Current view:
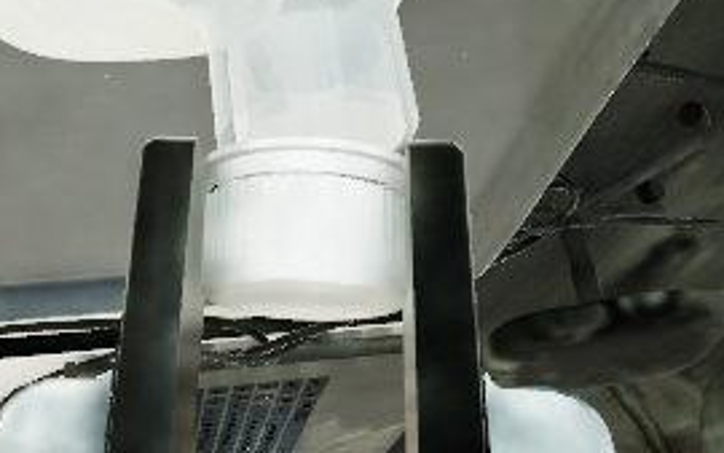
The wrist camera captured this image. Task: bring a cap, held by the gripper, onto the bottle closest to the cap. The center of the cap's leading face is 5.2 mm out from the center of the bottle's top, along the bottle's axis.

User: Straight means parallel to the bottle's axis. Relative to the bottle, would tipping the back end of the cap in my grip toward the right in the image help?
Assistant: Yes
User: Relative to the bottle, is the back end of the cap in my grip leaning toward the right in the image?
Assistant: No
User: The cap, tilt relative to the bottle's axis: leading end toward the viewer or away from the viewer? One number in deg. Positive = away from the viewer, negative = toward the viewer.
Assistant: -6
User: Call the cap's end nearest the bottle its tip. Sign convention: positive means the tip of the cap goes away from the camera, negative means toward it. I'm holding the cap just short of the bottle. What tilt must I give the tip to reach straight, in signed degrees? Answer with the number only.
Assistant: 6
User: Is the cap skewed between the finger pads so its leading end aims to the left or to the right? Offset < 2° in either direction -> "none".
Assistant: none
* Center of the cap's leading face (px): x=309, y=169
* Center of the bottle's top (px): x=322, y=142
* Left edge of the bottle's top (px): x=238, y=155
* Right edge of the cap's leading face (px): x=419, y=171
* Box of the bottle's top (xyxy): [238, 100, 406, 179]
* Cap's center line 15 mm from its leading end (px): x=305, y=289
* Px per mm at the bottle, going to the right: 7.7
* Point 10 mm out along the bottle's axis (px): x=334, y=213
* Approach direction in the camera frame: [-0.12, -0.84, 0.53]
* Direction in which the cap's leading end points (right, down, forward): [0.05, -0.90, 0.43]
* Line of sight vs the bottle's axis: 64°
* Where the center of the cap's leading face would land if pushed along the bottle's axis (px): x=303, y=132
